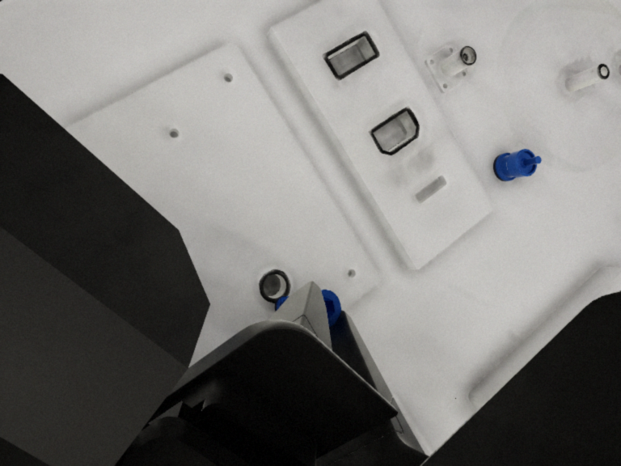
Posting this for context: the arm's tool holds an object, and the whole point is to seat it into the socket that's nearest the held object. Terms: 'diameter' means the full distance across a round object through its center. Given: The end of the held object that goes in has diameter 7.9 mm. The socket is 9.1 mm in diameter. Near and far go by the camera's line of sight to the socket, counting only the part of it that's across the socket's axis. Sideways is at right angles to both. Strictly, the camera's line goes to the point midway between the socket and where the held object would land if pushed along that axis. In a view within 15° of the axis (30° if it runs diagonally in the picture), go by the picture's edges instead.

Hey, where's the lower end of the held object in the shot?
x=283, y=306
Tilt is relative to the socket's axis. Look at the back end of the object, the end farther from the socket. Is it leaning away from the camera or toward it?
Away
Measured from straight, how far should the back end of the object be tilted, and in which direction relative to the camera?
12.0°, toward the camera
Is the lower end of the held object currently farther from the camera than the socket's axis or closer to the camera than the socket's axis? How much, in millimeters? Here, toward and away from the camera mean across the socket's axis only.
5 mm farther
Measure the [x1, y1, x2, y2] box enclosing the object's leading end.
[274, 296, 292, 317]
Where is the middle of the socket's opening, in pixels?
x=275, y=286
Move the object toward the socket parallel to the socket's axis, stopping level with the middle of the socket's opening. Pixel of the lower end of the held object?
x=280, y=305
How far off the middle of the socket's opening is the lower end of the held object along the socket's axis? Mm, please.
5 mm
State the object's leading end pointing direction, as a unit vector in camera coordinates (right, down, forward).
[-0.55, 0.11, 0.83]
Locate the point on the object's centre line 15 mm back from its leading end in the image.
x=305, y=307
